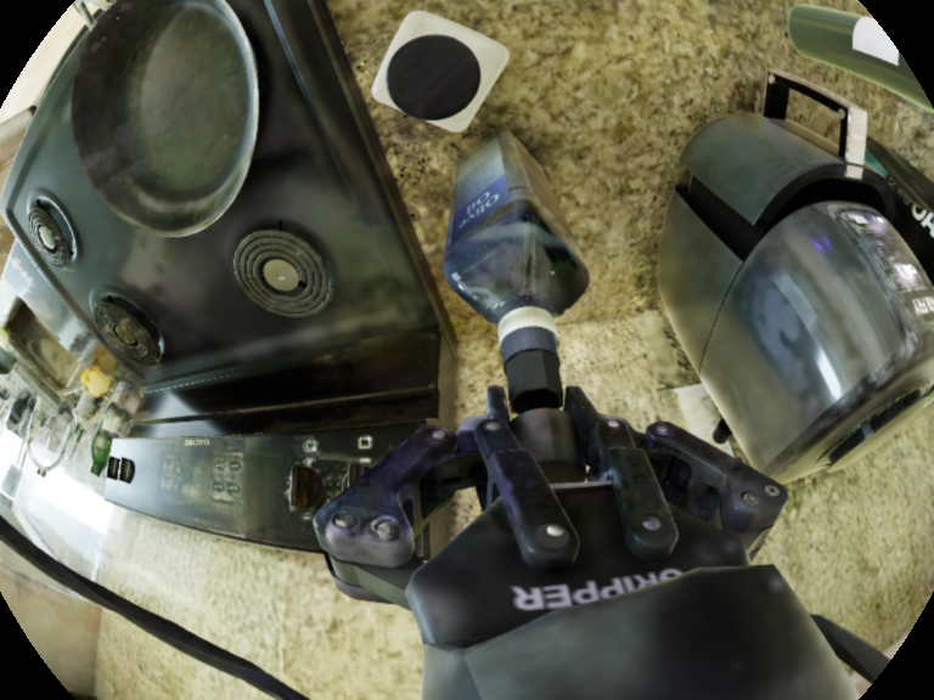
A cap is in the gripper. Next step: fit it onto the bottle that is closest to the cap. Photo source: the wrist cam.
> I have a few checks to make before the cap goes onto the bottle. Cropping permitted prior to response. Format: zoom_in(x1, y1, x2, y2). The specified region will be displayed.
zoom_in(450, 310, 630, 490)
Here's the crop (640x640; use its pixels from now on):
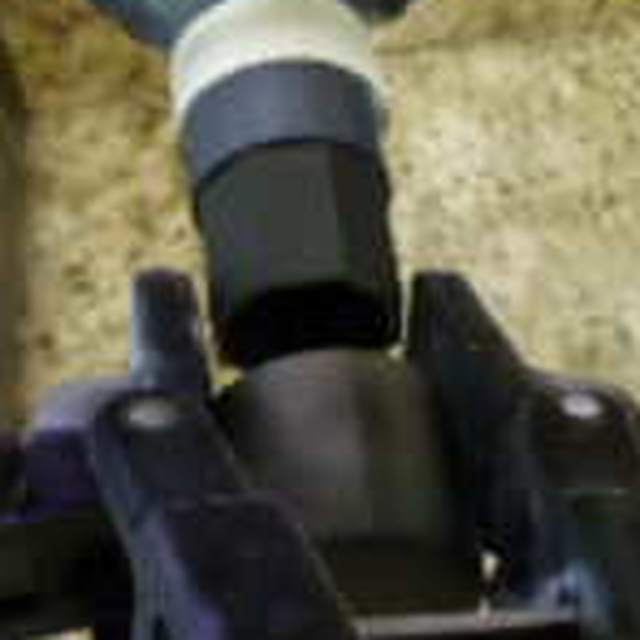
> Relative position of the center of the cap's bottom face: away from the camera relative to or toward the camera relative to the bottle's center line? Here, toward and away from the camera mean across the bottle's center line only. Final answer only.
toward
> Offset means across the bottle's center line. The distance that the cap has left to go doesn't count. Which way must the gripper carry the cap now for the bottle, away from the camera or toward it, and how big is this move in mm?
Away from the camera, 2 mm.
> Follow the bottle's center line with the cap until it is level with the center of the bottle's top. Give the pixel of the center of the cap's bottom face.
(307, 322)
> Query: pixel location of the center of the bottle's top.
(308, 332)
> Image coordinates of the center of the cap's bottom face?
(321, 438)
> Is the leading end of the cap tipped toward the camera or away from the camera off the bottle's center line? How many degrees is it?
11° away
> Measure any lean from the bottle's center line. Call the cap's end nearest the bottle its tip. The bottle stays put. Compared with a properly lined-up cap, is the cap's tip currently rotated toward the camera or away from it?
The tip is rotated 11° away from the camera.
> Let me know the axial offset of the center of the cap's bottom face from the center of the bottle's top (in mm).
17
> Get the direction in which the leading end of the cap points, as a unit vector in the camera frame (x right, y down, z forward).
[0.03, -0.61, 0.79]
